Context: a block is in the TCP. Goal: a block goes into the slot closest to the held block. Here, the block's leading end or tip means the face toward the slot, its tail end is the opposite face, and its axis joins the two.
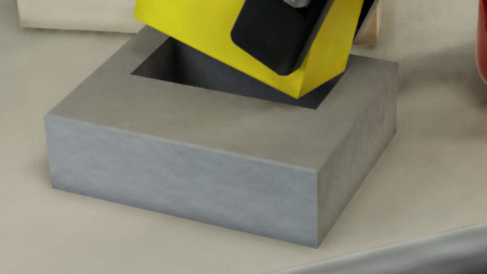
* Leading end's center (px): (238, 45)
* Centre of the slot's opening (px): (240, 70)
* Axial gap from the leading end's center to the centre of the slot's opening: 9 mm
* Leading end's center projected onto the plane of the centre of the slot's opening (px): (239, 70)
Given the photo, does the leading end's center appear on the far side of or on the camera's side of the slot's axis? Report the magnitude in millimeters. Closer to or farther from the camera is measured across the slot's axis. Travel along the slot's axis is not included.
0 mm
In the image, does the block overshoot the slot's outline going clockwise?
Yes.
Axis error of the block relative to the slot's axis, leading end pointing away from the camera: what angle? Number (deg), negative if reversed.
0
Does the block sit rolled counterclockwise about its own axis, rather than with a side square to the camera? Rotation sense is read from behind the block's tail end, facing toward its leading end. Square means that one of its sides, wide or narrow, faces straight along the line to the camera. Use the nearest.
No
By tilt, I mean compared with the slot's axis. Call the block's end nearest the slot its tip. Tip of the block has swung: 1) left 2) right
1
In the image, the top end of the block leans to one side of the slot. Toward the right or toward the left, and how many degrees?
Toward the right, 14°
